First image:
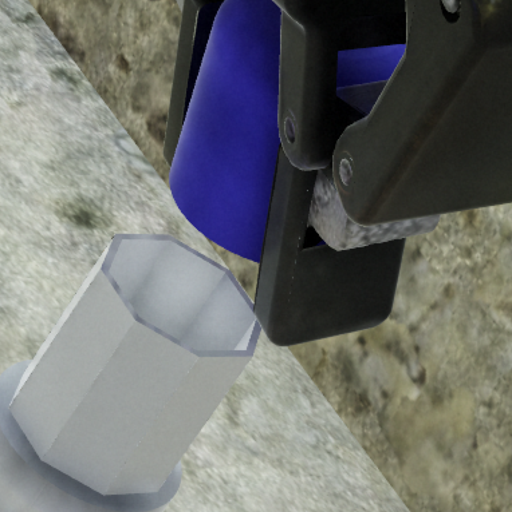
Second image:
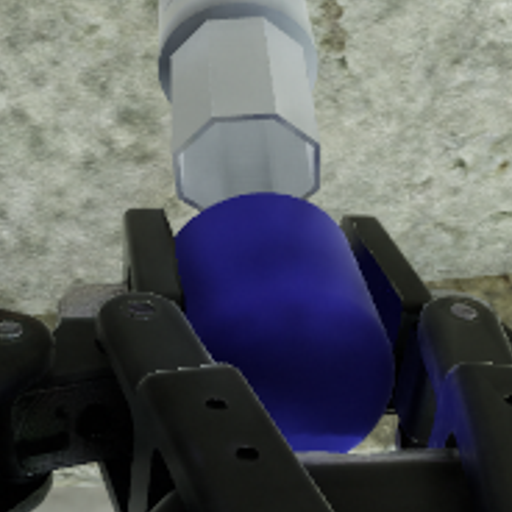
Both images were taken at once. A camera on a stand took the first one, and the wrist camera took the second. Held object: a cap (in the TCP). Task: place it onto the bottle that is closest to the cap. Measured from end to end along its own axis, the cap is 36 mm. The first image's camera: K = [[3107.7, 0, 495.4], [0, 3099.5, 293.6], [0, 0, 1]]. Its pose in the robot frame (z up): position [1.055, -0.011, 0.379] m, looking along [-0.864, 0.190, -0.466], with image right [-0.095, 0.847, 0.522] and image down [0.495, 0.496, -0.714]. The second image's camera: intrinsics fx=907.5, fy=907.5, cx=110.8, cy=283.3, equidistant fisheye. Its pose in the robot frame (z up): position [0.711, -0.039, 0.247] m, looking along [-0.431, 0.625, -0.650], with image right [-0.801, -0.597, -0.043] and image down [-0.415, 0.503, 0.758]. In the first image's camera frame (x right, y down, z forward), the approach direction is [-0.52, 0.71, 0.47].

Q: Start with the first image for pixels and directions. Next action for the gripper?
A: Swing the cap's back end 13.5° to the right and 8.3° further from the camera, pivoting on its leading end. Shift the cap 4.1 mm to the left and 5.8 mm nearer to the camera. Then slide it straight on.
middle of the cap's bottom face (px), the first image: (279, 198)
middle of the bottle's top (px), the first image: (184, 294)
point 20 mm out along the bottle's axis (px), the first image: (244, 205)
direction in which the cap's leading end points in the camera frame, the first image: [-0.28, 0.76, 0.59]
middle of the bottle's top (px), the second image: (246, 172)
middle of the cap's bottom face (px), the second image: (256, 280)
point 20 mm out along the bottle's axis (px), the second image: (253, 248)
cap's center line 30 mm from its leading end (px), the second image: (285, 387)
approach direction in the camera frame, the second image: [0.04, -0.76, 0.65]
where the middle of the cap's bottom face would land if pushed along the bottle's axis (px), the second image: (249, 198)
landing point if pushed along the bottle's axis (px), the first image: (215, 293)
